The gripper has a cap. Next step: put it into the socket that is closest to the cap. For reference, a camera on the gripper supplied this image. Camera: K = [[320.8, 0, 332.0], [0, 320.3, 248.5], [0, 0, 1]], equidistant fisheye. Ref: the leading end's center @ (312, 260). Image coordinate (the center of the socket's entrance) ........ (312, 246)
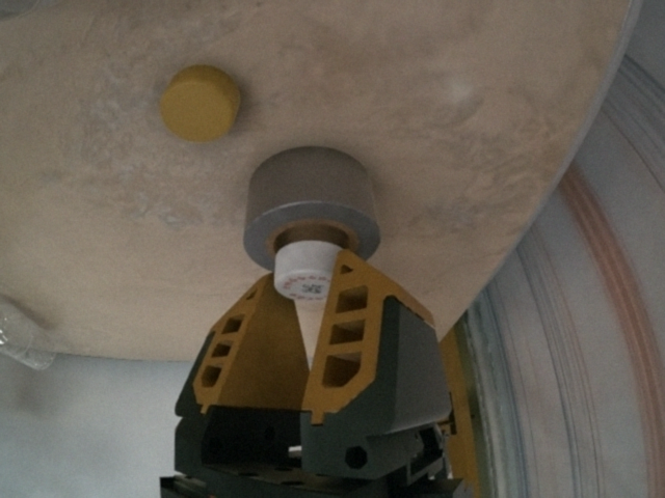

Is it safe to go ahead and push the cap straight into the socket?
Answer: Not yet. Swing the cap's back end 4° right, pivoting on its leading end. Move the cap 3.6 mm away from the camera. Then push it straight in.
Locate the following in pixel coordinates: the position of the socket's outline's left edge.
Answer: (273, 248)
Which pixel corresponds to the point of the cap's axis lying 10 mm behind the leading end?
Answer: (312, 282)
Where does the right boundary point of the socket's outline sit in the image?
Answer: (351, 244)
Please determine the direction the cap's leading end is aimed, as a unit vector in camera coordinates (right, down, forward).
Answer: [0.00, -0.85, 0.52]
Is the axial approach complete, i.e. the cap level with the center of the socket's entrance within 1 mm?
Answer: no
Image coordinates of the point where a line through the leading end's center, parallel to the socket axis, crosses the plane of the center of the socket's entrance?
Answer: (312, 242)
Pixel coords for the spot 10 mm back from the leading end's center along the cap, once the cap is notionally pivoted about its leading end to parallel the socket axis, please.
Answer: (314, 282)
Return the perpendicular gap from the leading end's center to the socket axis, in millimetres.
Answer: 3.6 mm
